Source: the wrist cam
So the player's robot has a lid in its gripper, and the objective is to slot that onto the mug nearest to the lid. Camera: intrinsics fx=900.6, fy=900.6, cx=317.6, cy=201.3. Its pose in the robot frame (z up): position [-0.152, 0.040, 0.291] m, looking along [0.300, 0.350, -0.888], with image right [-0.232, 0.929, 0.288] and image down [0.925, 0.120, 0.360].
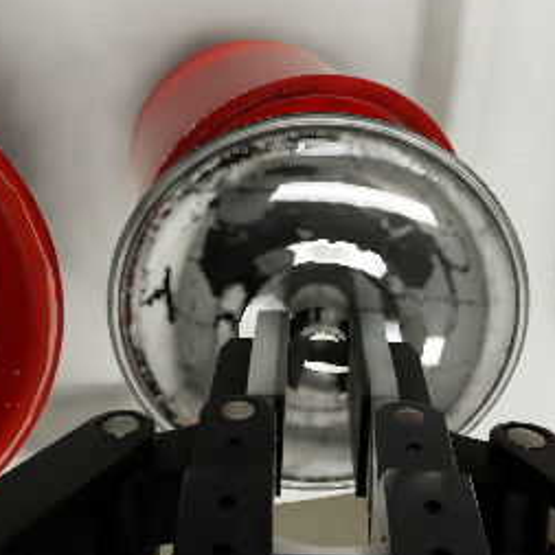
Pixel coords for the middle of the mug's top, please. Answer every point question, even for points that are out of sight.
[314, 250]

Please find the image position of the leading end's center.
[319, 313]

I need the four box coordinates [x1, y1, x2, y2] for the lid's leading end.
[109, 109, 527, 485]

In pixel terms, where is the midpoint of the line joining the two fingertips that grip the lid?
[319, 349]

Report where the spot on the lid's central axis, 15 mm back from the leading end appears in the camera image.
[320, 346]

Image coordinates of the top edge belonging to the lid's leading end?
[319, 109]

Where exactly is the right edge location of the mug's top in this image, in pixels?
[472, 230]

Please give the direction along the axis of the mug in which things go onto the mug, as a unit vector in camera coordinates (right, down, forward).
[-0.29, -0.36, 0.89]

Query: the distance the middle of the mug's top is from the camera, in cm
23.8 cm

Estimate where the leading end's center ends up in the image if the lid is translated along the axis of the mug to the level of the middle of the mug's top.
[281, 252]

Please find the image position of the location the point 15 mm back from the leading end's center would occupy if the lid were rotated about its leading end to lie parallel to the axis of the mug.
[339, 346]

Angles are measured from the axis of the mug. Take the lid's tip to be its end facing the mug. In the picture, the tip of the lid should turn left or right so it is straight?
left

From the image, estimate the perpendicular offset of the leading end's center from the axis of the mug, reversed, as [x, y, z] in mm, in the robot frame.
[-1.4, 8.9, 0.0]

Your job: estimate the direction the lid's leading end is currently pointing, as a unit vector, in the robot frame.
[-0.04, 0.27, -0.96]

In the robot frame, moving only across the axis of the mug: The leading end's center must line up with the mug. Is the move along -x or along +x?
-x

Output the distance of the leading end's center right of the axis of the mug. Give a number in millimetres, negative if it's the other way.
-9

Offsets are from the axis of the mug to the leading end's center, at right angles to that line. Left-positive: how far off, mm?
9 mm

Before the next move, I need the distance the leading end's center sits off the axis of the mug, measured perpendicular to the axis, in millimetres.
9
